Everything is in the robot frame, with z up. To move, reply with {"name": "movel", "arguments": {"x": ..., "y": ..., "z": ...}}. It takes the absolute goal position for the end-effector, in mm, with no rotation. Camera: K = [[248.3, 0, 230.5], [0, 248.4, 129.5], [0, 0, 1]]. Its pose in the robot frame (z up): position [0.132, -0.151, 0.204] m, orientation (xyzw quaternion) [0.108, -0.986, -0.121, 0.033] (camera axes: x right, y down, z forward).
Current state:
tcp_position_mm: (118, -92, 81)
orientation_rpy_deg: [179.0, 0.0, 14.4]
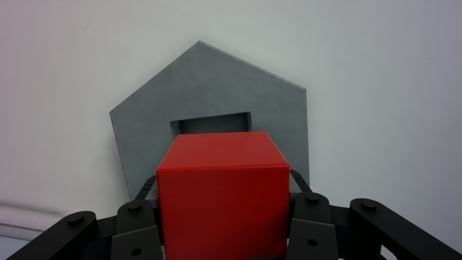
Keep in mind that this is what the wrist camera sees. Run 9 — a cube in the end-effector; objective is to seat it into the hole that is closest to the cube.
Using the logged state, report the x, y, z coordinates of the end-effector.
(118, -92, 81)
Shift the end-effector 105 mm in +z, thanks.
{"name": "movel", "arguments": {"x": 118, "y": -92, "z": 186}}
